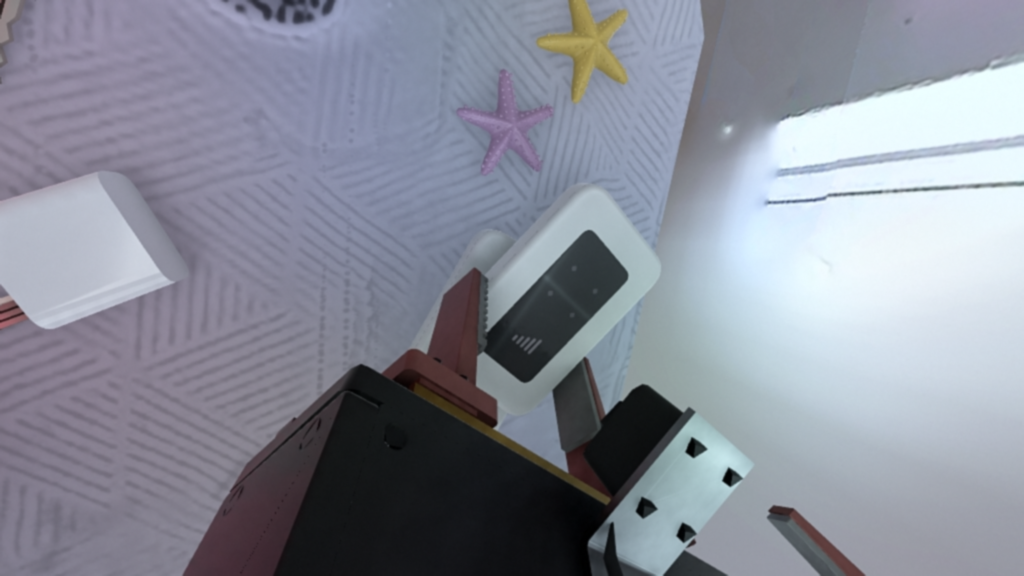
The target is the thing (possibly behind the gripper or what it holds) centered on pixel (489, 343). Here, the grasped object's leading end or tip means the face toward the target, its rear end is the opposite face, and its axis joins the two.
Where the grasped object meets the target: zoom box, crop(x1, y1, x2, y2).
crop(290, 10, 760, 480)
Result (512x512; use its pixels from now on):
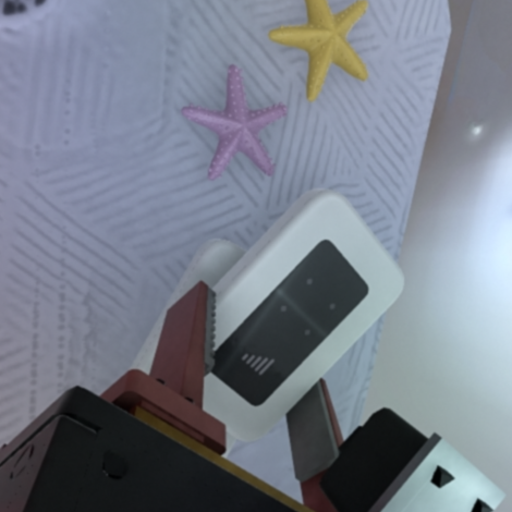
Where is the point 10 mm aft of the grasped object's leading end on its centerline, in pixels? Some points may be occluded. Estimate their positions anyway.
(285, 322)
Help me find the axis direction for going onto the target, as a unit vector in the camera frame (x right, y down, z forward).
[-0.36, -0.19, 0.91]
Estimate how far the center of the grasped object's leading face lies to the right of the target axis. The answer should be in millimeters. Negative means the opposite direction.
+22.0
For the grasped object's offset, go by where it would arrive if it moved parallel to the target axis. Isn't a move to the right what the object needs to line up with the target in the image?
No
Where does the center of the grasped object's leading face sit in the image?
(276, 314)
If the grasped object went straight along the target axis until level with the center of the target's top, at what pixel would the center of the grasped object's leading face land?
(264, 308)
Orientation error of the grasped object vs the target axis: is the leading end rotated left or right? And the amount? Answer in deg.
4 degrees right
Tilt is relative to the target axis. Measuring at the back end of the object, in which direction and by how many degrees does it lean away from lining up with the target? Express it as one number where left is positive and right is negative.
+4°
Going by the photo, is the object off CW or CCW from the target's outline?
It's off 12° CW.
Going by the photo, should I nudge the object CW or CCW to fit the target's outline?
Nudge it 12° CCW.
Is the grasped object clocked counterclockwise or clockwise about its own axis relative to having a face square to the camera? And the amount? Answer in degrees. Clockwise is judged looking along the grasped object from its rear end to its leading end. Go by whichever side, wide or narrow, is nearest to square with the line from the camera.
3 degrees clockwise
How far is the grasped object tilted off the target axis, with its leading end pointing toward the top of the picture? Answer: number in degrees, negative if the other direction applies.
+6
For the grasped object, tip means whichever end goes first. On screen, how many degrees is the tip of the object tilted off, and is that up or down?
6°, up
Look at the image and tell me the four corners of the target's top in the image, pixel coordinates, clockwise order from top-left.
(218, 233), (319, 298), (216, 478), (100, 437)
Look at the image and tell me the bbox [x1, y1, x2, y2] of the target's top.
[100, 233, 319, 478]
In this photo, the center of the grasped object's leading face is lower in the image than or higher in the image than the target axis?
Higher
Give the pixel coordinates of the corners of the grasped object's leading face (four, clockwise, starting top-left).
(316, 178), (393, 275), (242, 432), (144, 357)
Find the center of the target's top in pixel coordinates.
(217, 363)
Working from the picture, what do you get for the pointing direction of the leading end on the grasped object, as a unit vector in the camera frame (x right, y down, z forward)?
[-0.30, -0.30, 0.91]
